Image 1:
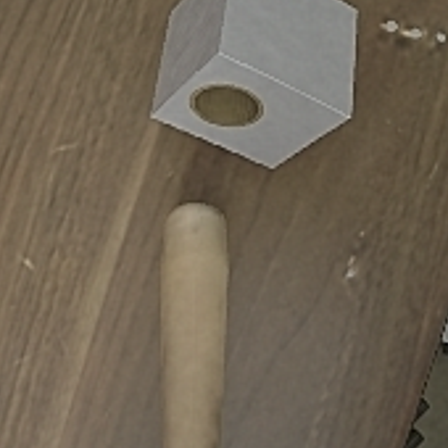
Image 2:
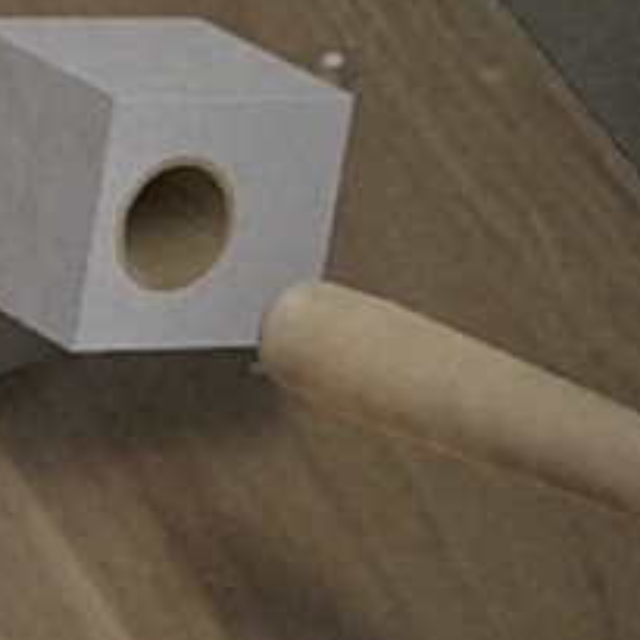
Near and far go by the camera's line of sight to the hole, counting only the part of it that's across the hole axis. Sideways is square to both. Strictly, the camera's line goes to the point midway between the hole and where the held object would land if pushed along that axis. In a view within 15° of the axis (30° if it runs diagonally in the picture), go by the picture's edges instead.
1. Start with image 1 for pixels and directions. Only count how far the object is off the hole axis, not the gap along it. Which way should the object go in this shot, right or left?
It should go right.
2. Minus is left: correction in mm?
3.8 mm
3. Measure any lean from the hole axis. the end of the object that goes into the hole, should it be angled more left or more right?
right
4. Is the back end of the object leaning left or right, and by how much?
Right, 7°
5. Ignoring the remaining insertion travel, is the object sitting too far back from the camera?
Yes.
